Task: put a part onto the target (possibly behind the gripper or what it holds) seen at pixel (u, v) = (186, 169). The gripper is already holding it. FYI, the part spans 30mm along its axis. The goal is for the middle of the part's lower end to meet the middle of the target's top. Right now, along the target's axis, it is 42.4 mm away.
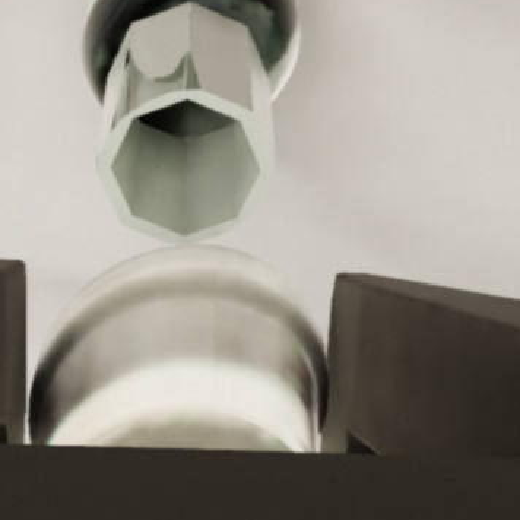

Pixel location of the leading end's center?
(179, 371)
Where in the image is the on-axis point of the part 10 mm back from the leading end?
(177, 421)
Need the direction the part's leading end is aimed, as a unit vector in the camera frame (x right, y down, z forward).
[-0.01, -0.32, 0.95]
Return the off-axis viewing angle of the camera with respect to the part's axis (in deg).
20 degrees
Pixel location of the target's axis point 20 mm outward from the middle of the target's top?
(183, 264)
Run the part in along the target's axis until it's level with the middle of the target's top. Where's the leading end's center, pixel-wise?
(186, 143)
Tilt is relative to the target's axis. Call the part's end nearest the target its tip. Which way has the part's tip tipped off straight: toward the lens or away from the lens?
Away from the lens, by 11°.
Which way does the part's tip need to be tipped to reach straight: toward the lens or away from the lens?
Toward the lens, by 11°.
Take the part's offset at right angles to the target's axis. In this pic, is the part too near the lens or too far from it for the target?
Too near
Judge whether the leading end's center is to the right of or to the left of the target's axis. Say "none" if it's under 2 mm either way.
none
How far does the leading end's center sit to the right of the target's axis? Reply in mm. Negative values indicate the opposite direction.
-0.1
